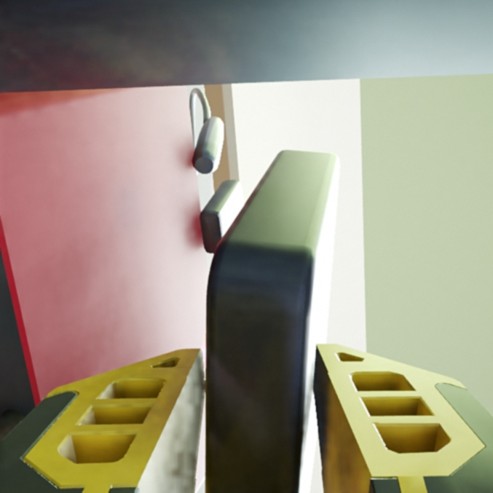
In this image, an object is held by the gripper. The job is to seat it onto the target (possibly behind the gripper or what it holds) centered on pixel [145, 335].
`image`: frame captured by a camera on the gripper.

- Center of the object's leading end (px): x=248, y=351
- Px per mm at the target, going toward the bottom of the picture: 3.2
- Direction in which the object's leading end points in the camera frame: [-0.99, -0.09, 0.12]
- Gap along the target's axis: 37.9 mm
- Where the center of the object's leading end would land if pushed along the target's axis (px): x=136, y=339
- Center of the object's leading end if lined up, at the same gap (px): x=255, y=347
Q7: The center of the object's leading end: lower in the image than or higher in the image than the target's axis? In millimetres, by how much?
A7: Lower, 1.4 mm
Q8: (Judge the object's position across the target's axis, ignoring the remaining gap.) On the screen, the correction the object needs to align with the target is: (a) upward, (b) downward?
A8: (a) upward
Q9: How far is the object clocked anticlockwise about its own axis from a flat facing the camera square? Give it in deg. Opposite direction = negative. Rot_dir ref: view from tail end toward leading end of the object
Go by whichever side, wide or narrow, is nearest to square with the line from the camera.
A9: 32
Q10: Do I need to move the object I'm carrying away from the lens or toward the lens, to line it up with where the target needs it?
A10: I need to move it away from the lens.
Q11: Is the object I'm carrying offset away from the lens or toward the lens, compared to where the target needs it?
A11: It's offset toward the lens.
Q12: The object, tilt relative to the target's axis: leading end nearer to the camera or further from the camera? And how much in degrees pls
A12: Nearer, 12°
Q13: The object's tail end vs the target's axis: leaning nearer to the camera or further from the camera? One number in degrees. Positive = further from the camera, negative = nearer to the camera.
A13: 12
